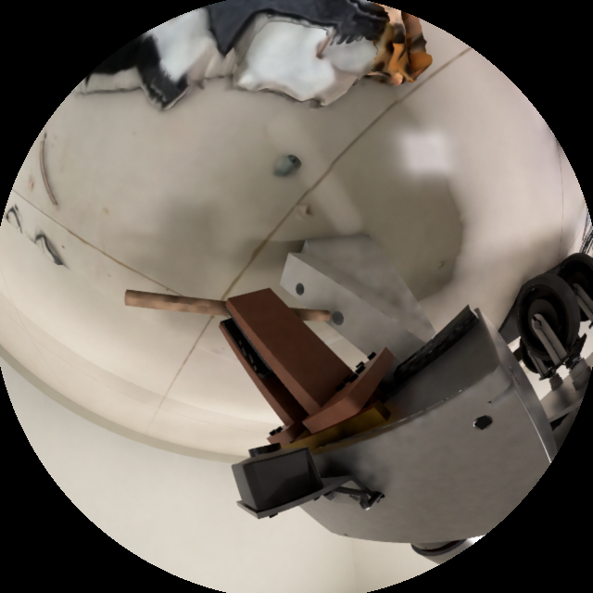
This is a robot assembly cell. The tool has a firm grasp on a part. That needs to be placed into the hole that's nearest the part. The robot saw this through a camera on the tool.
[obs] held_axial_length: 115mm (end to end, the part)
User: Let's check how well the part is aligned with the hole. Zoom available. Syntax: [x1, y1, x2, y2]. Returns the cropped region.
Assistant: [270, 260, 370, 360]
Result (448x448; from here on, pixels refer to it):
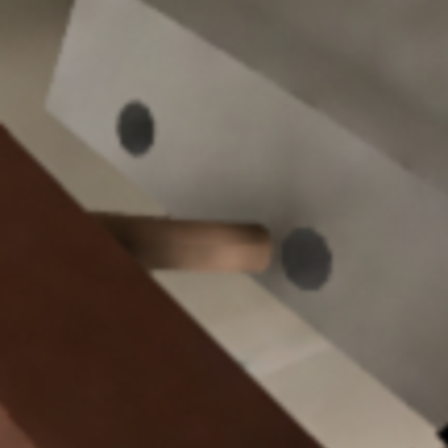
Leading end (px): x=257, y=247
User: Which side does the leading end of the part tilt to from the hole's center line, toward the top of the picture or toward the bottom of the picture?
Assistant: Down
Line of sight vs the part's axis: 50 degrees
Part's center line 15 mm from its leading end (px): x=171, y=242
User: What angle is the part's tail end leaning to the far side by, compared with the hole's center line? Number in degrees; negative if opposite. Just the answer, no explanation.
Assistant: 8
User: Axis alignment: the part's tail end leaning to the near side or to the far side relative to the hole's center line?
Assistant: Far side
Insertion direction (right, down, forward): [0.74, -0.08, 0.67]
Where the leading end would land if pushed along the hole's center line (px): x=269, y=244
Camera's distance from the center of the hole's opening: 13.4 cm
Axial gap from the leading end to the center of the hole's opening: 3 mm
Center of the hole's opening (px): x=306, y=259
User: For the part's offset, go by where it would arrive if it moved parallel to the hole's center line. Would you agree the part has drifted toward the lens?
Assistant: No
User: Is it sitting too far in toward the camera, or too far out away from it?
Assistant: Too far out away from it
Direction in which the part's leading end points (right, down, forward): [0.85, 0.10, 0.52]
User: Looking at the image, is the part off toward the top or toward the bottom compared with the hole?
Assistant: It's off toward the top of the image.
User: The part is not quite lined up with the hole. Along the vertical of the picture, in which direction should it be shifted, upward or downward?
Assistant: Downward
